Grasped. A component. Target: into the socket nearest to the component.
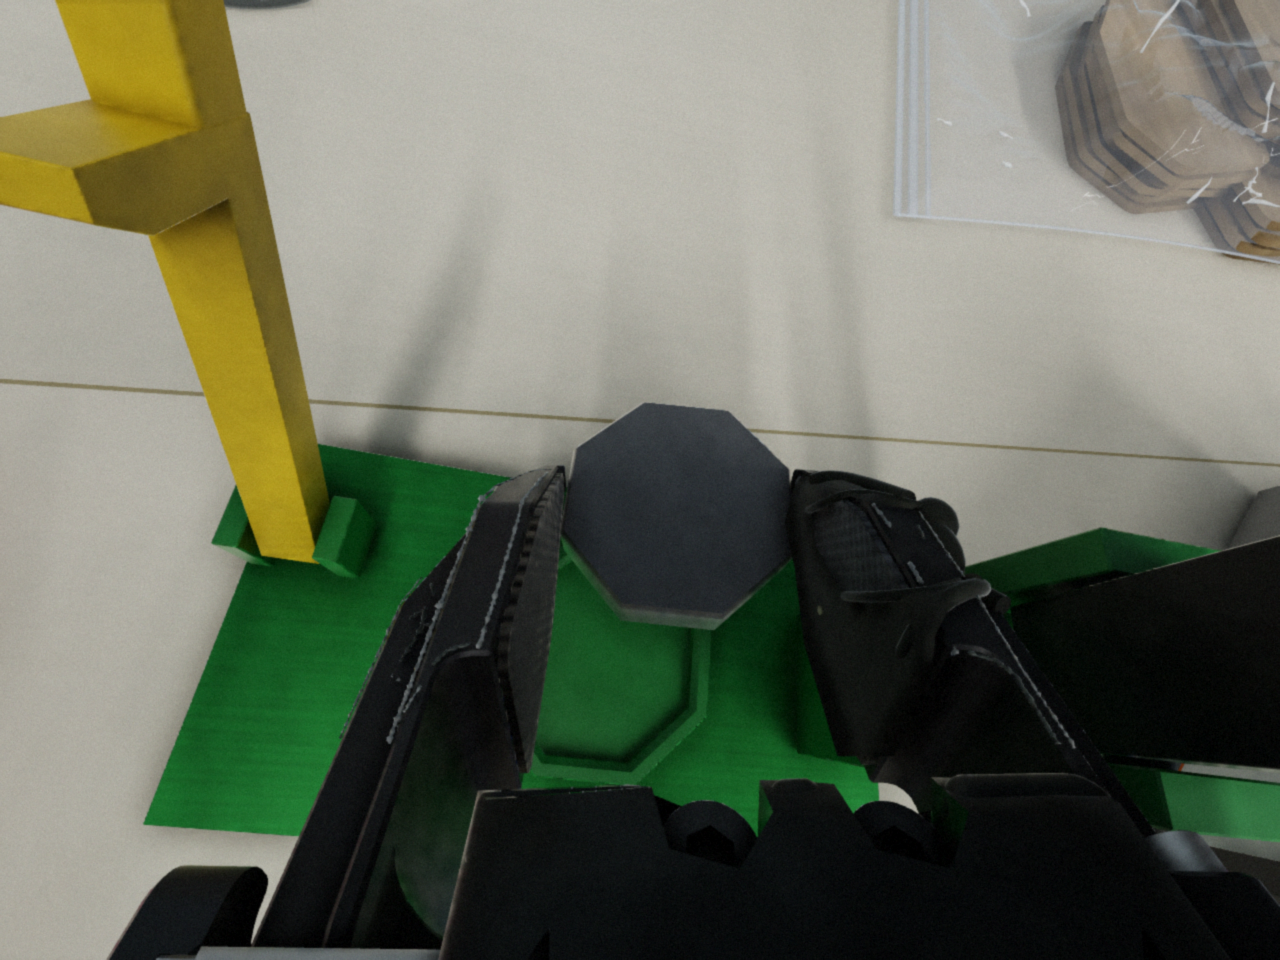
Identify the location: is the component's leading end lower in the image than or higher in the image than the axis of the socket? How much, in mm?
Higher, 25 mm

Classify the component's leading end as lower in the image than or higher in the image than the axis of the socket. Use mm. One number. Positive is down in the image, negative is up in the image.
-25

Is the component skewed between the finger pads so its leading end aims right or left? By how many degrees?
0°

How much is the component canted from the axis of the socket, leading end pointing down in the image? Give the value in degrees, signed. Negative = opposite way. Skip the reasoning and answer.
+4

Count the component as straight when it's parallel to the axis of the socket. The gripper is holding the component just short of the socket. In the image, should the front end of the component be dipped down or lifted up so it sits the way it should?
up

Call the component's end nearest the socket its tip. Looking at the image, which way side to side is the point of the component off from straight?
Right

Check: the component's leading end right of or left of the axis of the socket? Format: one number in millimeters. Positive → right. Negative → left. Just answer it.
+11

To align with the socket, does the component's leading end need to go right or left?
Left

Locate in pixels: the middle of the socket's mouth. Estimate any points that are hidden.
(601, 654)

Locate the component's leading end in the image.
(674, 521)

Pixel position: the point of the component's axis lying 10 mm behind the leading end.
(679, 502)

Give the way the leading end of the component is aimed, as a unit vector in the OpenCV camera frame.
[-0.04, 0.44, 0.90]

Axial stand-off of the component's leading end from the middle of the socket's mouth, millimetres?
Unclear from nearly end-on: about 17 to 32 mm. A side view would help.

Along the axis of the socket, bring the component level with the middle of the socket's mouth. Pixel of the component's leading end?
(645, 553)
